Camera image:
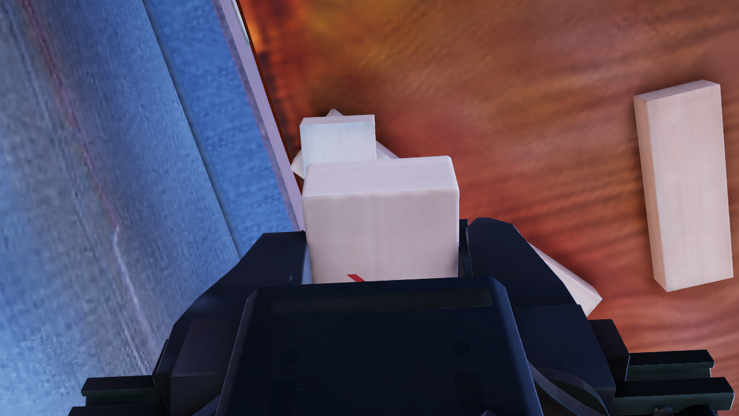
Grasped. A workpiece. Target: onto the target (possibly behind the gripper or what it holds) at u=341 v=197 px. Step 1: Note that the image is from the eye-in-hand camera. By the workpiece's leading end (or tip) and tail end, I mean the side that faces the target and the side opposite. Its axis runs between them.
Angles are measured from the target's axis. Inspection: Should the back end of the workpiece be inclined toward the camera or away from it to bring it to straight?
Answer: The back end should be inclined 11.3° toward the camera.
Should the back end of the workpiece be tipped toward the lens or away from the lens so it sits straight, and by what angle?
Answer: Toward the lens, 11.3°
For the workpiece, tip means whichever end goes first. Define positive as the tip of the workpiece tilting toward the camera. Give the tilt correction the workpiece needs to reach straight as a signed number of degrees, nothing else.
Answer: -11.3
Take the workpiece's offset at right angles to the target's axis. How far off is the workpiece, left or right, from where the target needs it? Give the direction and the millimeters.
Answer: 14.1 mm right
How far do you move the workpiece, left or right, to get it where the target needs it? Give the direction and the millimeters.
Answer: 14.1 mm left
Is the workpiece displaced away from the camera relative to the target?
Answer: No
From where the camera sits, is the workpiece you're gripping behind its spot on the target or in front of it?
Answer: In front
